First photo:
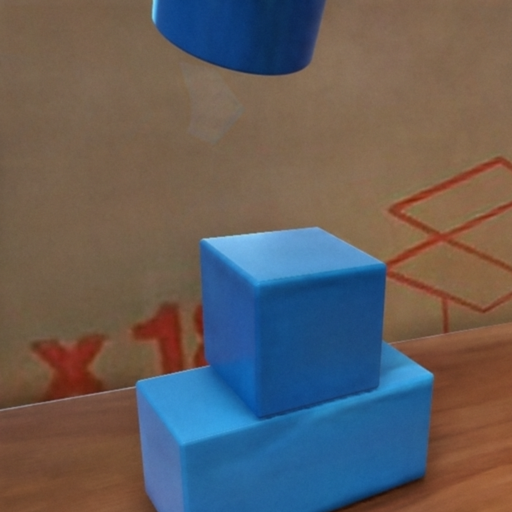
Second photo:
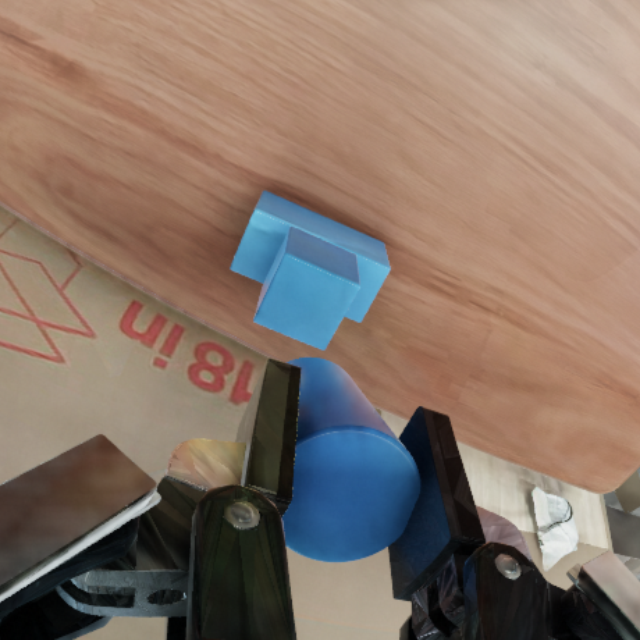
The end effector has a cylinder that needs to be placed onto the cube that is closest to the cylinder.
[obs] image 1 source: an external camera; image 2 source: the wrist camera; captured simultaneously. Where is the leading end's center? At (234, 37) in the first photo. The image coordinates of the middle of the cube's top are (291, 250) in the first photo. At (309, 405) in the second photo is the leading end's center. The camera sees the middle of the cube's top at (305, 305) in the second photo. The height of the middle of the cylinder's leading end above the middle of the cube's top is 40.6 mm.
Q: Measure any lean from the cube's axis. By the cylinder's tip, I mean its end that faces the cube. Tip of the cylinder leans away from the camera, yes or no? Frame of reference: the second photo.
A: Yes

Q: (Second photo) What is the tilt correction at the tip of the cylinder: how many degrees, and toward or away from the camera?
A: 23° toward the camera

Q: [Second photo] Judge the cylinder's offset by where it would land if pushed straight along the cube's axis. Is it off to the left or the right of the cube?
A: right

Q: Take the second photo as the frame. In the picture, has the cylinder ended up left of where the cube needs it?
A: No

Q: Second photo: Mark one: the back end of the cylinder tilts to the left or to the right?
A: right

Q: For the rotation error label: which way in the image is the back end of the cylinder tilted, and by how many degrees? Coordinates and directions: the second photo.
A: Right, 6°

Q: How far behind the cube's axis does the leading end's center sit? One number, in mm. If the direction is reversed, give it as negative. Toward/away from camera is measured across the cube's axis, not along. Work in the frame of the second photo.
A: 11.8

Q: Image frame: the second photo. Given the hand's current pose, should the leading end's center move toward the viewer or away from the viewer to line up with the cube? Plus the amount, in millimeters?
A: 11.8 mm toward
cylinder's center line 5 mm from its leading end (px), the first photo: (239, 11)
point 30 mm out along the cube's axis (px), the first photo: (292, 101)
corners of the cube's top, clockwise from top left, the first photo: (196, 238), (319, 225), (389, 263), (255, 283)
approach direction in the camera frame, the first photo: [-0.08, 0.92, 0.38]
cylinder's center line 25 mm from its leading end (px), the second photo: (319, 434)
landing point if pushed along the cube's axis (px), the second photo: (312, 334)
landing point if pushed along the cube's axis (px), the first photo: (239, 241)
